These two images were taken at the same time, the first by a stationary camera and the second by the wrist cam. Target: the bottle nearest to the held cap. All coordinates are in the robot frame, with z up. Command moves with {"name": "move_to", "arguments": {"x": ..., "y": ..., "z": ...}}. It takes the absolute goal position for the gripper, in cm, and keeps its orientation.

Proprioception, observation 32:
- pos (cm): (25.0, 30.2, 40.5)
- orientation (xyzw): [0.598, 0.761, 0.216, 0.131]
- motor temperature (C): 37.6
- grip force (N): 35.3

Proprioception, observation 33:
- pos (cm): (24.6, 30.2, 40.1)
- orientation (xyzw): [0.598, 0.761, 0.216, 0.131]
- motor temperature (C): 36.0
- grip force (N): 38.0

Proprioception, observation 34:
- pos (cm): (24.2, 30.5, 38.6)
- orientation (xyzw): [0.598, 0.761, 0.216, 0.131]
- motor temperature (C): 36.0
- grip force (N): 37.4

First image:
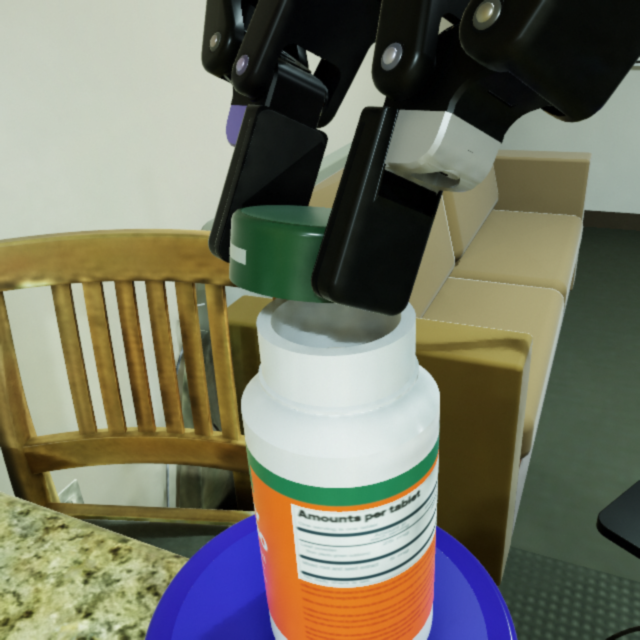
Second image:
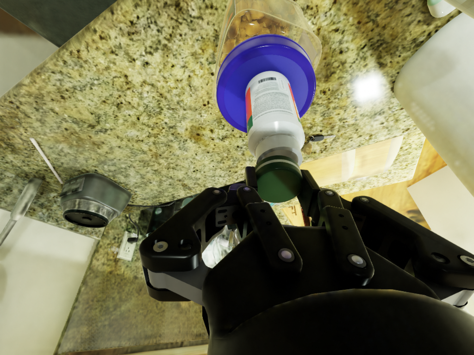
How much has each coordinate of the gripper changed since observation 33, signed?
(-0.4, 0.3, -1.5)

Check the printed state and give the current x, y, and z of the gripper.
(24.2, 30.5, 38.6)

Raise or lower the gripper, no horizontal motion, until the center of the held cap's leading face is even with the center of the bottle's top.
{"name": "move_to", "arguments": {"x": 24.2, "y": 30.5, "z": 37.7}}

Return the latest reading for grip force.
37.4 N
